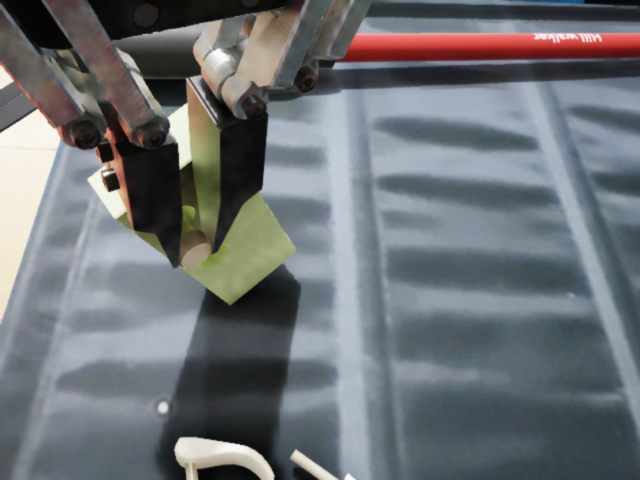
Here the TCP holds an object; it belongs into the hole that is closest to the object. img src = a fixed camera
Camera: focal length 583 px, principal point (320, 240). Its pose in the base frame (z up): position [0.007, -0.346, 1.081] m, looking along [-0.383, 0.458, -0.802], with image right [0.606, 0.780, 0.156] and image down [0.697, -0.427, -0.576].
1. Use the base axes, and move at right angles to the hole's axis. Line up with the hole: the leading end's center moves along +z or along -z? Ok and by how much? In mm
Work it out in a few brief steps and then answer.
Move right ≈ 1.2 mm, along [0.00, 0.95, 0.32]
Move farther from the camera ≈ -3.5 mm, along [0.00, 0.32, -0.95]
z: 1.2 × 0.32 + -3.5 × -0.95 = 3.7 mm
Final answer: +z, 3.7 mm
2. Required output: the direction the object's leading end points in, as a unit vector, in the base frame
[-1.00, 0.01, -0.02]
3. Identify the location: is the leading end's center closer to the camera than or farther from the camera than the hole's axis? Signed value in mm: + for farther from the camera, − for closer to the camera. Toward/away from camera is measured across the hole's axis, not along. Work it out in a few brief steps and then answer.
Leading end at (180, 233), hole at (176, 221)
Gap along the axis ≈ 2.3 mm
Pushed straight in, it lands at (176, 228)
Its miss has a component of 6.0 px farther from the camera
Scale that way ≈ 1.73 px/mm
Offset = 6.0 / 1.73 = 3.5 mm
Final answer: 3.5
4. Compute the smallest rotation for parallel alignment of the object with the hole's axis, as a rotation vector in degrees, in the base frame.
[0, 1, 0]
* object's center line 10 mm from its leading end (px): (196, 255)
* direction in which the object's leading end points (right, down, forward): [-0.60, -0.69, 0.40]
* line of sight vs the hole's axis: 57 degrees
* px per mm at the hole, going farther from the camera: 1.8
